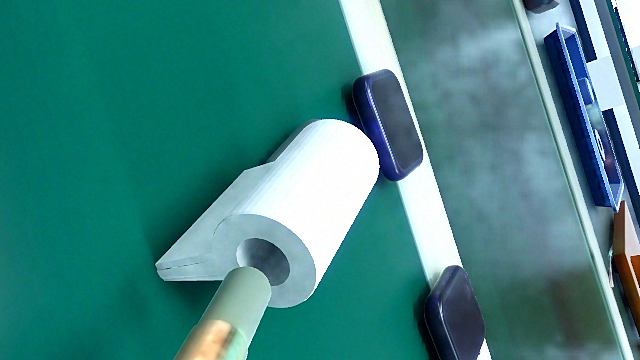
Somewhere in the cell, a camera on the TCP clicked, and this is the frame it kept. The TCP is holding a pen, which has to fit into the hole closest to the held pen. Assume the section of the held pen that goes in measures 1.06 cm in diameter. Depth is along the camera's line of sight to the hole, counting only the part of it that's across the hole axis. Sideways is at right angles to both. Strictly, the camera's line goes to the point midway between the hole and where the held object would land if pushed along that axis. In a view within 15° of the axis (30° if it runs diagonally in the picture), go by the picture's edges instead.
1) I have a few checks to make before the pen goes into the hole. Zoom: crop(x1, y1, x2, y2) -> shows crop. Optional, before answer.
crop(150, 140, 370, 360)
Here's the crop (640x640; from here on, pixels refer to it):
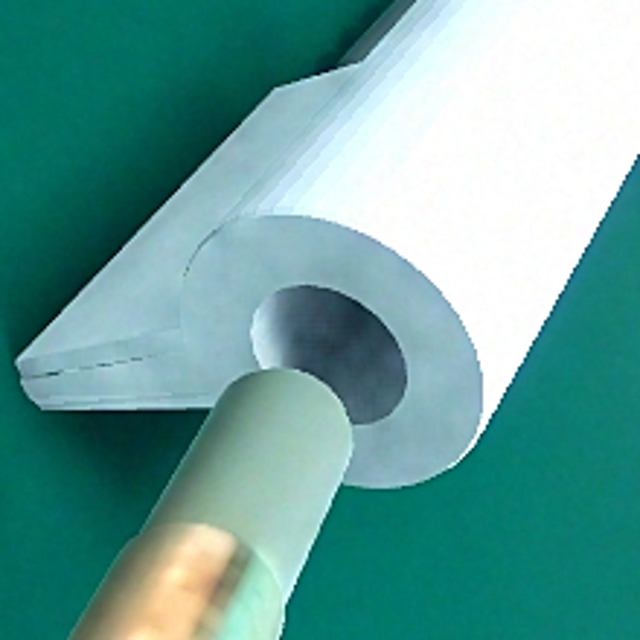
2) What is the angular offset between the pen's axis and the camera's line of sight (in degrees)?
39
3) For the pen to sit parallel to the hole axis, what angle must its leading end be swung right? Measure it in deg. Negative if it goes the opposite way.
5
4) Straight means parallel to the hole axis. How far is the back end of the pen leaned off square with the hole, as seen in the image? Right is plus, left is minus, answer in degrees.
5°
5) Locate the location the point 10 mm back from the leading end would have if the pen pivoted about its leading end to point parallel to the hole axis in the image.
(219, 517)
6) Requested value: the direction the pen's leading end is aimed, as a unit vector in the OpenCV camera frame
[0.19, -0.42, 0.89]
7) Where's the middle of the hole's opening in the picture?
(328, 356)
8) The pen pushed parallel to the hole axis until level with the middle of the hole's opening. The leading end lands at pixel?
(352, 331)
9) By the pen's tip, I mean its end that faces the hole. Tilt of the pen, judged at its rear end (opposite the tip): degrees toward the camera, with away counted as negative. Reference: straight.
9°
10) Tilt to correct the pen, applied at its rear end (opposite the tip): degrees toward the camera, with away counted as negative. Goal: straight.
-9°
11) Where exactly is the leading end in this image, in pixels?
(289, 419)
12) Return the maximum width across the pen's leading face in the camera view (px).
142
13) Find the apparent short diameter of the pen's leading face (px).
112
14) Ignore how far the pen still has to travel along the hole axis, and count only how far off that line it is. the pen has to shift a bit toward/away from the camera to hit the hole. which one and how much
away, 3.5 mm
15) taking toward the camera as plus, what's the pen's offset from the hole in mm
+3.5 mm
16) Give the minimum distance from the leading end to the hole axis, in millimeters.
3.6
